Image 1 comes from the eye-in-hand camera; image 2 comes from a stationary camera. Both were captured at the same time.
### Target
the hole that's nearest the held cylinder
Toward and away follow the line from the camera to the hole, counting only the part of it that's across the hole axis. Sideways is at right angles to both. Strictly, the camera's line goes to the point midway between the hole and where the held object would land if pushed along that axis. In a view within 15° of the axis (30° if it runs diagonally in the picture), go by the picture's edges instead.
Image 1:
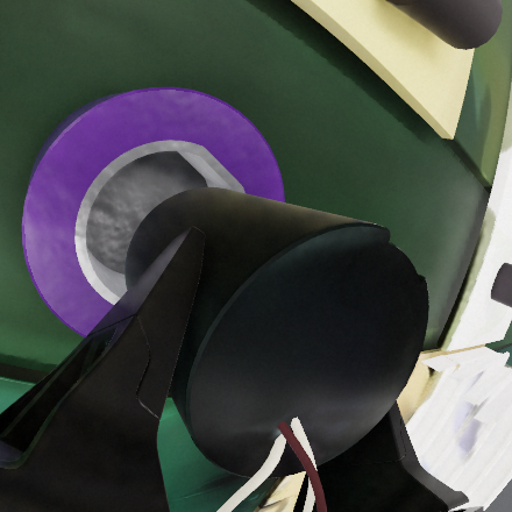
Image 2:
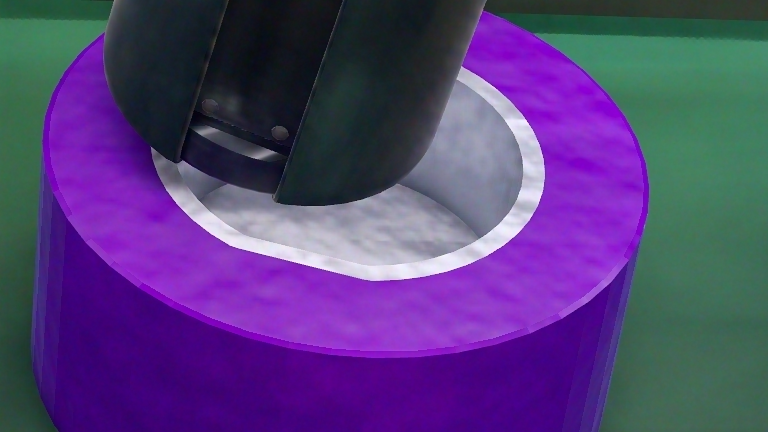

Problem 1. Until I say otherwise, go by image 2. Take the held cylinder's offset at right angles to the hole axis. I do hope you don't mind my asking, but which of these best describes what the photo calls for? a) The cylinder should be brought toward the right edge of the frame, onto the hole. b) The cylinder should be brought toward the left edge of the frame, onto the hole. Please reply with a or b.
a
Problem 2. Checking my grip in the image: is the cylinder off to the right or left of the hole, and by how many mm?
Left, 19.6 mm
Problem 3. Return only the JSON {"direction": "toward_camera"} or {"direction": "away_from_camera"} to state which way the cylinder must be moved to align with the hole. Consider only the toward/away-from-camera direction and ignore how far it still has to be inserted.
{"direction": "toward_camera"}
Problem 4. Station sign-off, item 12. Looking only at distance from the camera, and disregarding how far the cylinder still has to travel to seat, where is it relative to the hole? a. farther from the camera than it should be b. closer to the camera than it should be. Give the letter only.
a
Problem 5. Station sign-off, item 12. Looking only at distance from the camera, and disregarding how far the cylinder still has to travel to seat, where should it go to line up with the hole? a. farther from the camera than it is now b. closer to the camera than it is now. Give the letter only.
b
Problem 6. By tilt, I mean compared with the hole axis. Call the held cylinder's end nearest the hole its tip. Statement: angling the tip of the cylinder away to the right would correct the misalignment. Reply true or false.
true
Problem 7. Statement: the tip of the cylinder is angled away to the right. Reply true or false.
false
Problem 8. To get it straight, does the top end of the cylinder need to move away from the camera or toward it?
Away
